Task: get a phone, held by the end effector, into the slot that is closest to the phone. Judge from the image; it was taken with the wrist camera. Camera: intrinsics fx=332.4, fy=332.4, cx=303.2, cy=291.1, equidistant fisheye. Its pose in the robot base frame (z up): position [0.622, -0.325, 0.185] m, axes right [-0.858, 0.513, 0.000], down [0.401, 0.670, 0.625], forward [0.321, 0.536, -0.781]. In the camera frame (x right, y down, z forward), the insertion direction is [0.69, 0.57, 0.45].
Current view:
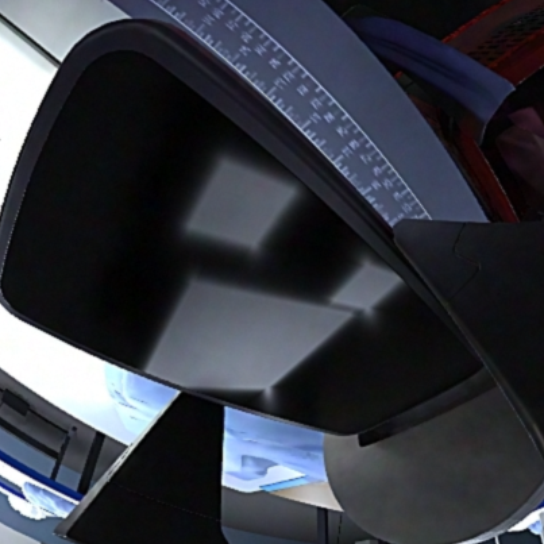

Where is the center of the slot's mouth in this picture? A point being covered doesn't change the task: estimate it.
(428,405)
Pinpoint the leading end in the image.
(414,397)
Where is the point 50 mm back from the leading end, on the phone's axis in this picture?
(356,368)
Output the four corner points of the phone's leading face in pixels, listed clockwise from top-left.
(355,415), (471,352), (481,372), (360,435)
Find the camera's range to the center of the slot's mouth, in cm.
16.2 cm
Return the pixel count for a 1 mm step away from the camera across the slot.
1.7
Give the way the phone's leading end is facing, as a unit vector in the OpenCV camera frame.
[0.67, 0.45, 0.60]
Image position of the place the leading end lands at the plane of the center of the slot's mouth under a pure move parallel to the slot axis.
(420,401)
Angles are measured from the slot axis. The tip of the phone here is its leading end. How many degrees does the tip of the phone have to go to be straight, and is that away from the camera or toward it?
9.7°, toward the camera
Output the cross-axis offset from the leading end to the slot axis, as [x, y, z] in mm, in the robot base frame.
[-3.6, -0.8, 4.0]
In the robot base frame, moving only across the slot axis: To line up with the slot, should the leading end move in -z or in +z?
+z
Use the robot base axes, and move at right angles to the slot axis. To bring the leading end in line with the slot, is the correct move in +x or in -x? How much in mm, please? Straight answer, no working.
-x, 3.6 mm
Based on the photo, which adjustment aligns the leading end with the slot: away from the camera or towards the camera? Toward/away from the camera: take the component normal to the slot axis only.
Towards
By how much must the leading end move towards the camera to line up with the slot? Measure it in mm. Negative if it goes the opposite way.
5.3
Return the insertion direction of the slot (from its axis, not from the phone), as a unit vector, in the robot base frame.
[-0.22, 0.98, 0.00]
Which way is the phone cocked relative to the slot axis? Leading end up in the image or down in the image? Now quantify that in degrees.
Up, 5.0°
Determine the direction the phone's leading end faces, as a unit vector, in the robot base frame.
[-0.20, 0.96, -0.19]
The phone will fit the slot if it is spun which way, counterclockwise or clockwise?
clockwise
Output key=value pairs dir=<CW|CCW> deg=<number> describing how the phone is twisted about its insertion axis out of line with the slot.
dir=CCW deg=2.3
